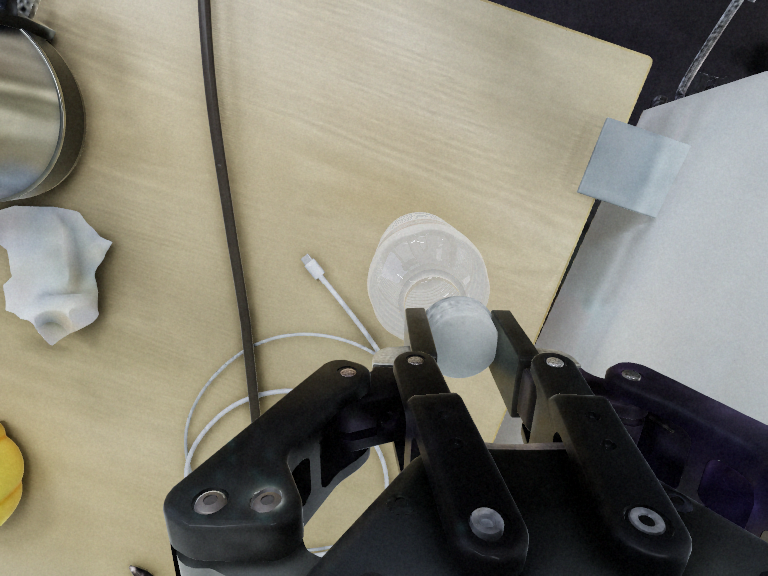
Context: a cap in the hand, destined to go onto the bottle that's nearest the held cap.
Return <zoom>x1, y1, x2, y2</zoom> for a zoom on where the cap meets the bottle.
<zoom>380, 250, 510, 380</zoom>
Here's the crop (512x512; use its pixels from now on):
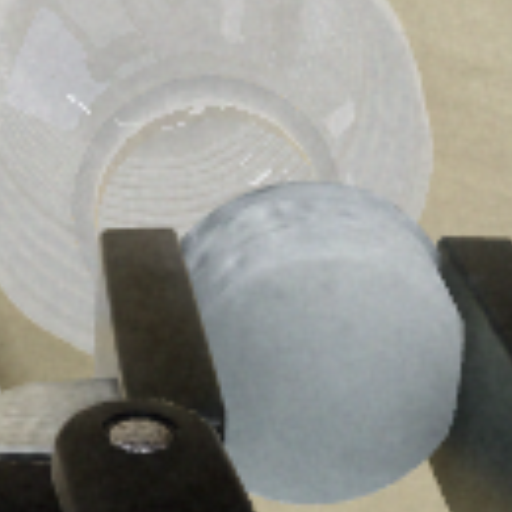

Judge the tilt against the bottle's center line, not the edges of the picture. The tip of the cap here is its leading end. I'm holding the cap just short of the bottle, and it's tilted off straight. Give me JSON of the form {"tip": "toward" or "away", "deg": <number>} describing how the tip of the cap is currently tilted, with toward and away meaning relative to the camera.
{"tip": "toward", "deg": 10}

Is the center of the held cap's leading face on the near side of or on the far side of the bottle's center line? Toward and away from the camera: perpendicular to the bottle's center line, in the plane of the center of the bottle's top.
far side

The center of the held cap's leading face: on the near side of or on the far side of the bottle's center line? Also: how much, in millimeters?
3.9 mm to the far side

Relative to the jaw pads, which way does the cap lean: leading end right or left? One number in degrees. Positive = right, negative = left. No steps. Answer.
-1
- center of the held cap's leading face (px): (299, 319)
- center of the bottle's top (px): (208, 216)
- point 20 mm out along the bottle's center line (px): (221, 266)
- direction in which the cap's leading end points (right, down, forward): [-0.03, -0.36, 0.93]
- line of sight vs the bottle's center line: 15°
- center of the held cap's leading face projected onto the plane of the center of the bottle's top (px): (266, 234)
